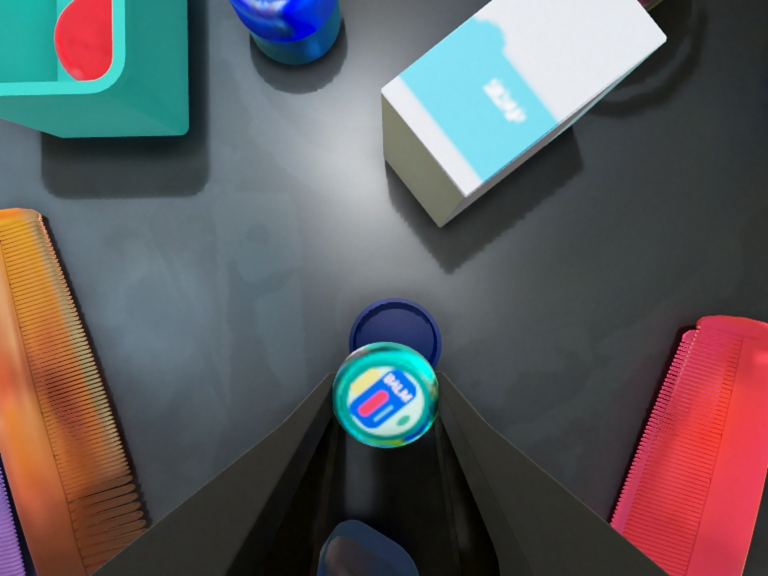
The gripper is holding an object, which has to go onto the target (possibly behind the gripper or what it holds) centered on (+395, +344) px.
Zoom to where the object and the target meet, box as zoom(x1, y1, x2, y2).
zoom(210, 170, 530, 490)
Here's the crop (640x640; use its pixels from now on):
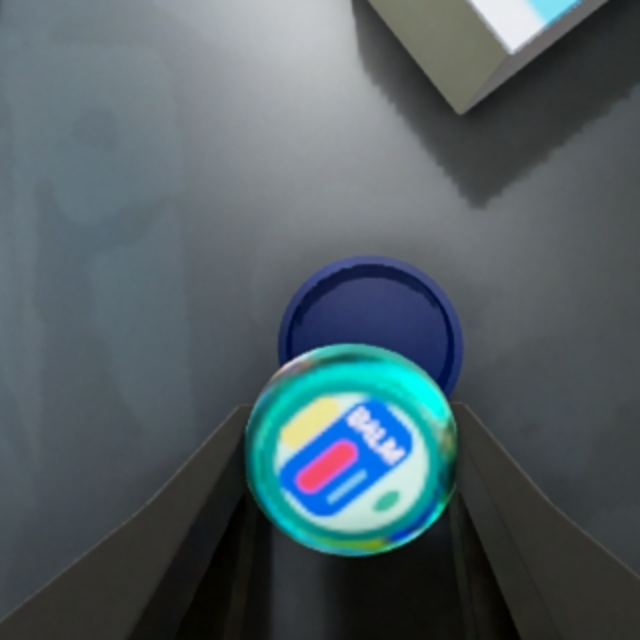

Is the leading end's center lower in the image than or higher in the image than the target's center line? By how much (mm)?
15 mm lower

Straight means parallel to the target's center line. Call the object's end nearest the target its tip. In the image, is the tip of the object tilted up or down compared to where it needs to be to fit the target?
up

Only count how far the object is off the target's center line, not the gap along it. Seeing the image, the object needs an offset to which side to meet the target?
The right

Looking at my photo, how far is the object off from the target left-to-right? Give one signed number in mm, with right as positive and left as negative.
-3 mm

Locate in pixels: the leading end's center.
(351, 442)

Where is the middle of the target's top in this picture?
(370, 348)

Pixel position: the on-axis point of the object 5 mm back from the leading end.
(351, 458)

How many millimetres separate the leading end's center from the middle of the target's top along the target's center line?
Unclear when looking along the axis: probably 0 to 10 mm. A look from the side would settle it.

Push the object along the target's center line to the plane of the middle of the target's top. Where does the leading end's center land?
(351, 428)

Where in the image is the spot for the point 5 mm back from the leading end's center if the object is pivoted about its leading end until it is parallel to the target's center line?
(351, 453)
